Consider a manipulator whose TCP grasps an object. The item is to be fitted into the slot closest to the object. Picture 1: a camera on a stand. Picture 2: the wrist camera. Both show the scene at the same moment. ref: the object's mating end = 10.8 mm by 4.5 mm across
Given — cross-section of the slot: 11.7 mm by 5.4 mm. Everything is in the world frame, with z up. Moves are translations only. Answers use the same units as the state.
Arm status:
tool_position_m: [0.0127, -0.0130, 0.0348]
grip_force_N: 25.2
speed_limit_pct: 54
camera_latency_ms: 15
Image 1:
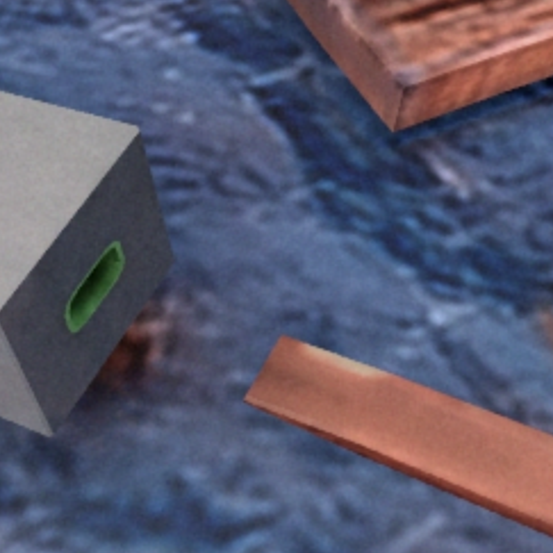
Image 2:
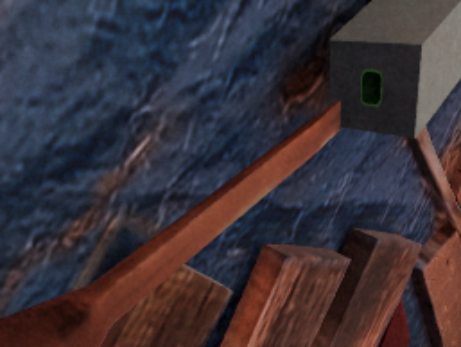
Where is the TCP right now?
[0.0127, -0.0130, 0.0348]

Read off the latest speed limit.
54%
